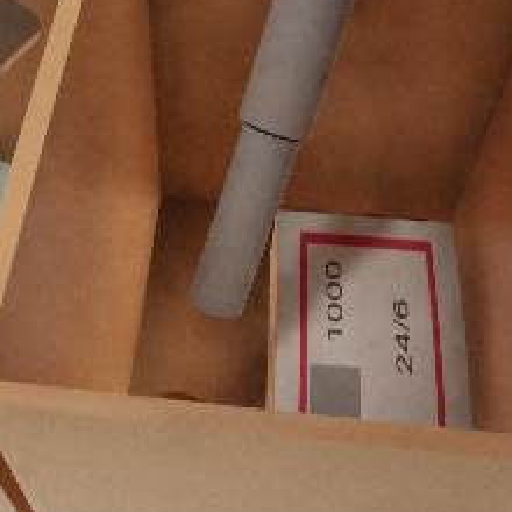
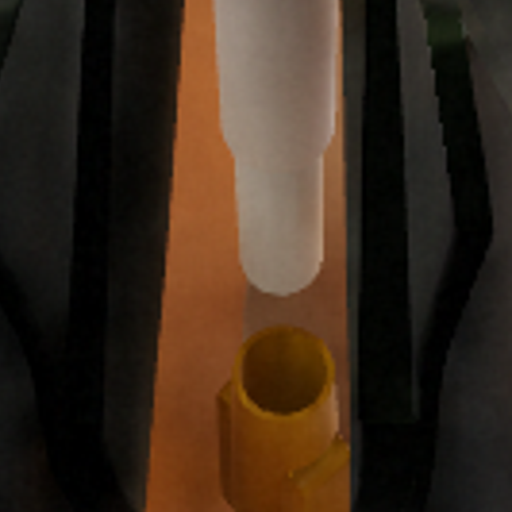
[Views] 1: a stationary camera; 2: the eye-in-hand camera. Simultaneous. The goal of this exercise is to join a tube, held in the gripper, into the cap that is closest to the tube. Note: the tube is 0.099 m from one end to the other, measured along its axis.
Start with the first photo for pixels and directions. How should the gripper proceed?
Tilt the tube's back end 2.4° left and 8.8° away from the camera, pivoting on its leading end. Move the tube 1.1 mm right and 3.1 mm toward the camera. Then guide it straight in.
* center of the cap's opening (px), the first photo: (191, 406)
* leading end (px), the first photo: (214, 304)
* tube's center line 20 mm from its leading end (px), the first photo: (260, 169)
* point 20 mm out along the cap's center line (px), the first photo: (233, 271)
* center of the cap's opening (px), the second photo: (283, 372)
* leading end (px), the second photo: (281, 254)
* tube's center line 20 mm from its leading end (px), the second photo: (279, 153)
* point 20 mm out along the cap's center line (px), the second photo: (282, 249)
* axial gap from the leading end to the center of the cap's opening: 14.2 mm
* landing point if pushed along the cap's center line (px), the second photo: (281, 340)
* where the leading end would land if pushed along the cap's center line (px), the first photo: (186, 396)
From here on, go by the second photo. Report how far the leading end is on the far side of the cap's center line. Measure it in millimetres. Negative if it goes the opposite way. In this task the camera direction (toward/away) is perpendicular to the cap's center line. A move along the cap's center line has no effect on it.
+3.3
